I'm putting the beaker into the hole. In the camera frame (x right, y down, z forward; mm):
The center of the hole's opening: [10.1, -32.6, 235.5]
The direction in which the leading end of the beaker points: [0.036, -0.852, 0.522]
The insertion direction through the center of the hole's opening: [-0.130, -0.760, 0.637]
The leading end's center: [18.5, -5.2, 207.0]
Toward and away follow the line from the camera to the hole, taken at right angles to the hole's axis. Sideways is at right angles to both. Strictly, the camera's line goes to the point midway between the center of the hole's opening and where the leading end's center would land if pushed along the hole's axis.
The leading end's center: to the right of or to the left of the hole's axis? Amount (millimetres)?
right, 4 mm
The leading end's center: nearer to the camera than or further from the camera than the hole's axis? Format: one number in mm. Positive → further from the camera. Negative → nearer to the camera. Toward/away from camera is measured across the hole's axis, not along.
-3
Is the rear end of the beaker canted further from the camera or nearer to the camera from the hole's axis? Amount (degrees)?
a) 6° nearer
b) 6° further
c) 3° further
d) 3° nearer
b
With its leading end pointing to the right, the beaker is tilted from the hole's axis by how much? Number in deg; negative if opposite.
11
